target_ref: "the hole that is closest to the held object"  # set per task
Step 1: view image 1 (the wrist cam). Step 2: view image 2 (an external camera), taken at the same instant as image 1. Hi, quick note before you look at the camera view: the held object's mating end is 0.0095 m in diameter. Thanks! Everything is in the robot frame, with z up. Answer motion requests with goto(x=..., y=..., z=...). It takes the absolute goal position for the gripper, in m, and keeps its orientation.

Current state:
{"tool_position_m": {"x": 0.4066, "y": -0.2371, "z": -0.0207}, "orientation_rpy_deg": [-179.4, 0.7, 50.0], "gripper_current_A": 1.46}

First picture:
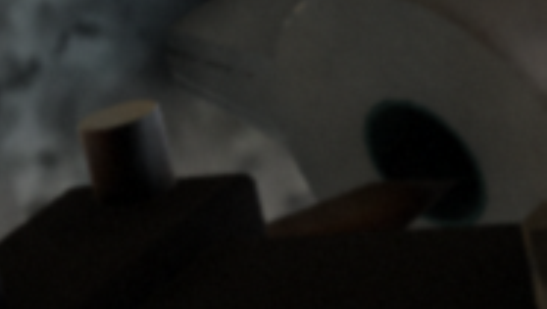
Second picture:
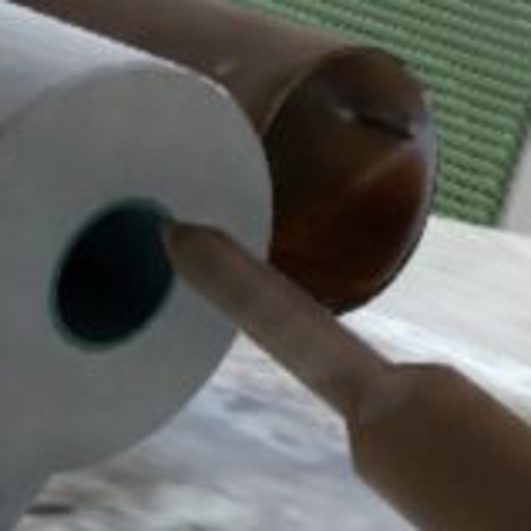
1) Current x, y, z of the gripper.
{"x": 0.4066, "y": -0.2371, "z": -0.0207}

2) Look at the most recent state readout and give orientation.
[-179.4, 0.7, 50.0]

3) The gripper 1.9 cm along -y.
goto(x=0.4066, y=-0.2561, z=-0.0207)
